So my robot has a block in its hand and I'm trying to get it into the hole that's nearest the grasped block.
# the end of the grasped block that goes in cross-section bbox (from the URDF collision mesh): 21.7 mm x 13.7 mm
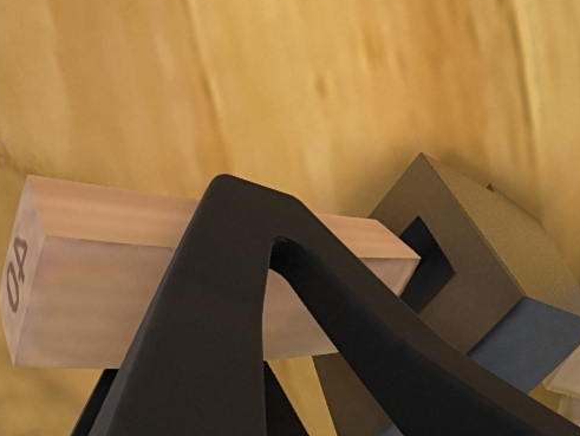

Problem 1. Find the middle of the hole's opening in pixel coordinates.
(394, 289)
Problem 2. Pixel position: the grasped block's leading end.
(373, 284)
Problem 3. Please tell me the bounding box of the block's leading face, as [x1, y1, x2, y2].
[330, 219, 422, 348]
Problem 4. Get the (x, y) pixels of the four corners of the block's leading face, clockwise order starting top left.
(376, 219), (422, 258), (369, 348), (330, 306)
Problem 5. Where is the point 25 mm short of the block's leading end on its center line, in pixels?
(270, 285)
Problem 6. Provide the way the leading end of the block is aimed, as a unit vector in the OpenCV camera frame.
[0.74, 0.21, 0.64]
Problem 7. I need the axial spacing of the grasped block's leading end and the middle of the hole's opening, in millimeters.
5.0
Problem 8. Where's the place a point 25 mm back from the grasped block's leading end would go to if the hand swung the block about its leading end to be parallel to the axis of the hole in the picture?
(265, 243)
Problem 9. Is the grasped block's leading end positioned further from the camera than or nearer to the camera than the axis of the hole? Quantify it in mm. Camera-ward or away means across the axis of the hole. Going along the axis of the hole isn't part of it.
0.4 mm further
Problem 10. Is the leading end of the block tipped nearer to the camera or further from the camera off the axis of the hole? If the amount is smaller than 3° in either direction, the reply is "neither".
further
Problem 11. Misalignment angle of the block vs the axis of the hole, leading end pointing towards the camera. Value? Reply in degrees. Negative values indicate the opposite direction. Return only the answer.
-12
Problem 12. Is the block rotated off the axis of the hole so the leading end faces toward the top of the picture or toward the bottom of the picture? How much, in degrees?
14° up
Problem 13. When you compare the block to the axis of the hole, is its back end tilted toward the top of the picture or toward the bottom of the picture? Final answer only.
down
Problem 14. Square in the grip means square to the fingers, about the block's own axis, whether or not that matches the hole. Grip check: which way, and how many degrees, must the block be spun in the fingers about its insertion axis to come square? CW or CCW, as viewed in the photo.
CW 13°
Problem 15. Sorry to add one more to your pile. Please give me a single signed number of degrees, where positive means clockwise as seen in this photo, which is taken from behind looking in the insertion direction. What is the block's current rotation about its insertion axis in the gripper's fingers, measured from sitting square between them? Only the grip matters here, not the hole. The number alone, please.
-13
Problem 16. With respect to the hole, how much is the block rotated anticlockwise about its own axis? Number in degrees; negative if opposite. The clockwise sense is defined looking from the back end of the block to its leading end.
10
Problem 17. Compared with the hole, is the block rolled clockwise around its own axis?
no
